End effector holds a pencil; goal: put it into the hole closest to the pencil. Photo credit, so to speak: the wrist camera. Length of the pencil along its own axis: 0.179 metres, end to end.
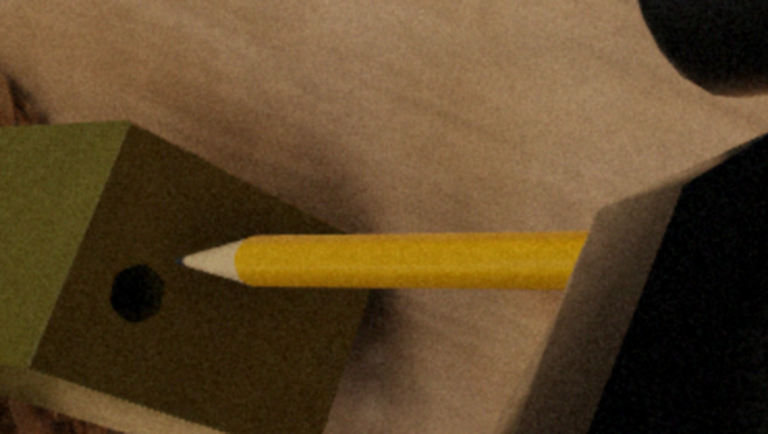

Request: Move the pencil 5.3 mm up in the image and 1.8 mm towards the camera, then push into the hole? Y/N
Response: No. That move goes the wrong way. Swing the pencil's rear end 3° towards the camera, pivoting on its leading end. Move the pencil 5.3 mm down in the image and 1.8 mm towards the camera. Then push it straight in.
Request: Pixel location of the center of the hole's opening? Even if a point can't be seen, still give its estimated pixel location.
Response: (137, 293)
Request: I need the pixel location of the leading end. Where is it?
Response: (175, 261)
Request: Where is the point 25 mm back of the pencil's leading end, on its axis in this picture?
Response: (287, 261)
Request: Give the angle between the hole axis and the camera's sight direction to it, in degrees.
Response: 32°
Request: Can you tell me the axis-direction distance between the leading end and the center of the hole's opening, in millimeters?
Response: 6.2 mm
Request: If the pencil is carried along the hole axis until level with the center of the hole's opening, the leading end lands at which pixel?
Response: (151, 260)
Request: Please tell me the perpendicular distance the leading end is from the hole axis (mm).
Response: 5.6 mm
